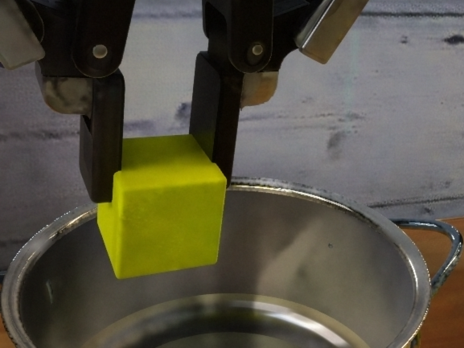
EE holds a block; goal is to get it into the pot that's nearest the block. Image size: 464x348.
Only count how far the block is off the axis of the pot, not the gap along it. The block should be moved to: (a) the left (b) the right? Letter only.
b
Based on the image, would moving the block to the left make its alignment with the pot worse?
Yes
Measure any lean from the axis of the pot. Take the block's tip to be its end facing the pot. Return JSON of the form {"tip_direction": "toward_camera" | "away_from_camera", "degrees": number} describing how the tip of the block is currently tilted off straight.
{"tip_direction": "away_from_camera", "degrees": 6}
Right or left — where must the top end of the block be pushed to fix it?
It must be pushed to the left.
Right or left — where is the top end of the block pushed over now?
It is pushed over to the right.
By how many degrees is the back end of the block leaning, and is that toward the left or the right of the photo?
5°, toward the right.
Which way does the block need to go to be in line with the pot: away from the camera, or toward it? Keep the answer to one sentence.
It needs to go away from the camera.
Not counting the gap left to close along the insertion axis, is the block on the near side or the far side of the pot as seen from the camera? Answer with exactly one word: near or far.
near
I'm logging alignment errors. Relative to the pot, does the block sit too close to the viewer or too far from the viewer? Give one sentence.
It sits too close to the viewer.
